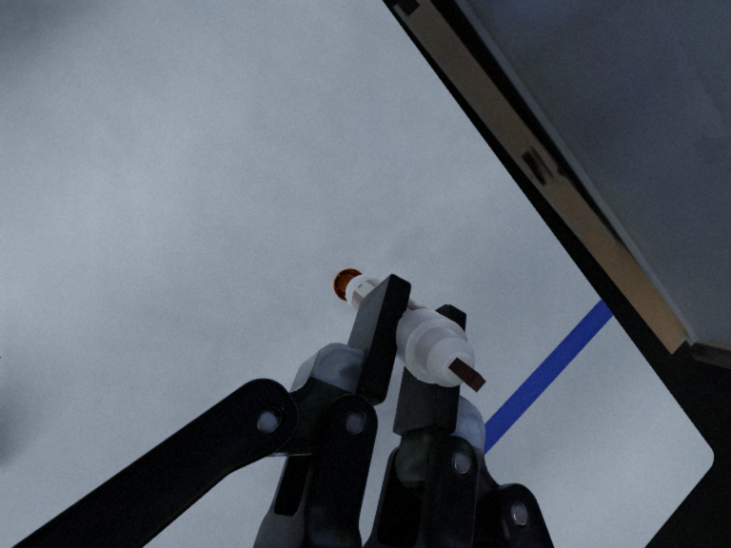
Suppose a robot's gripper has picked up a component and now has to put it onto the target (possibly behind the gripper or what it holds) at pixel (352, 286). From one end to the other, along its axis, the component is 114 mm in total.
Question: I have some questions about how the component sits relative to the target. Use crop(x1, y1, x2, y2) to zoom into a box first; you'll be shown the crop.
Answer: crop(320, 240, 420, 340)
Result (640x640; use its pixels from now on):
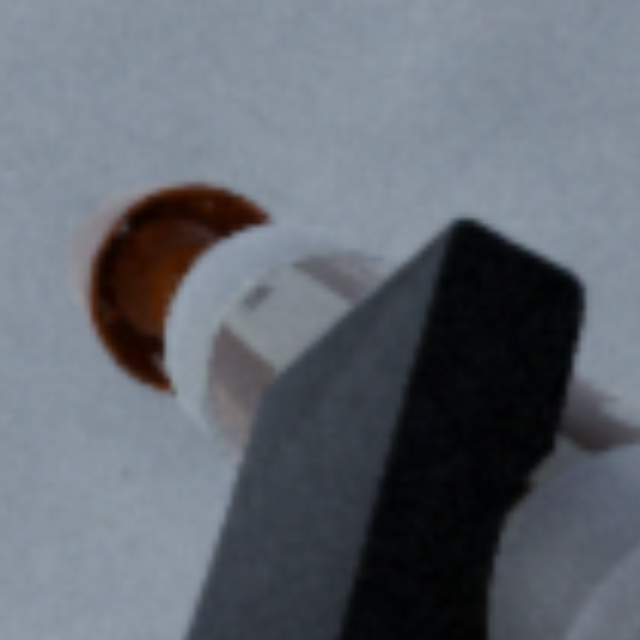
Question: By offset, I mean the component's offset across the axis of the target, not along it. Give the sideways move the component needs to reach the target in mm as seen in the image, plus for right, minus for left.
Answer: -2.0 mm
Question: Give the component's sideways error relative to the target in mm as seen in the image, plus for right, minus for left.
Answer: +2.0 mm
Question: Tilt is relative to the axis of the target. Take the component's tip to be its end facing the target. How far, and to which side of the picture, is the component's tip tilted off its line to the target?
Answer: 2° to the right
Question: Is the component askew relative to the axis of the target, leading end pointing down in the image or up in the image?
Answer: up
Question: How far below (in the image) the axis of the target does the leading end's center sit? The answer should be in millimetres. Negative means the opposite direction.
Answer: 1.3
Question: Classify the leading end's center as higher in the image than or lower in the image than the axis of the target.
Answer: lower
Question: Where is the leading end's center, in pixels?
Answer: (280, 339)
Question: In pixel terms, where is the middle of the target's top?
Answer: (207, 297)
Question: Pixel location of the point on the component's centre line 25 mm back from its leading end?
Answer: (357, 399)
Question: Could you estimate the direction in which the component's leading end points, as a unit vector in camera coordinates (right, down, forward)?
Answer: [-0.21, -0.11, 0.97]
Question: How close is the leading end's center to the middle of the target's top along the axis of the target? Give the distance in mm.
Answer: Hard to tell from nearly end-on: roughly 13 to 34 mm. A side view would help.
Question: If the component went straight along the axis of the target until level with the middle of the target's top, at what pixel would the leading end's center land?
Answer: (230, 312)
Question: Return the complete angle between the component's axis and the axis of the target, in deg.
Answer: 3
